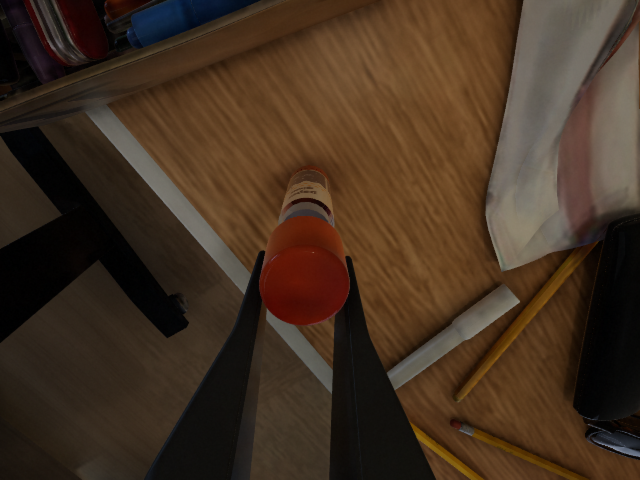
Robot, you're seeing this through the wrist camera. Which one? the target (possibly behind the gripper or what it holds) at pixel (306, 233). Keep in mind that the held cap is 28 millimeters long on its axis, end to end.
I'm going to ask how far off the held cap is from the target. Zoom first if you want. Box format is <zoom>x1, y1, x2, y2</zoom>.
<zoom>210, 140, 360, 290</zoom>
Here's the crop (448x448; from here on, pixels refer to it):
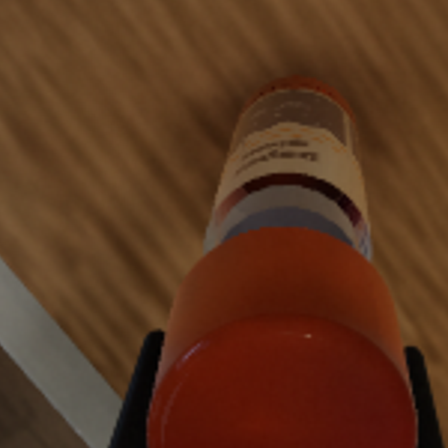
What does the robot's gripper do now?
Move the held cap 0.5 cm away from the camera. Then slide it straight on.
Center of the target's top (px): [286, 279]
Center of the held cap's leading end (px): [283, 334]
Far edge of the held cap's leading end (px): [281, 436]
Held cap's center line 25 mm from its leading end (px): [288, 434]
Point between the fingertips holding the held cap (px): [293, 364]
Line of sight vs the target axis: 20 degrees
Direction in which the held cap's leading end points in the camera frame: [-0.05, -0.37, 0.93]
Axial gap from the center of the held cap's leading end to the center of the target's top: 3.2 cm
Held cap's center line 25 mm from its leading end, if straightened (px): [281, 433]
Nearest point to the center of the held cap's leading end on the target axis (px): [285, 372]
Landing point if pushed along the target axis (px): [285, 246]
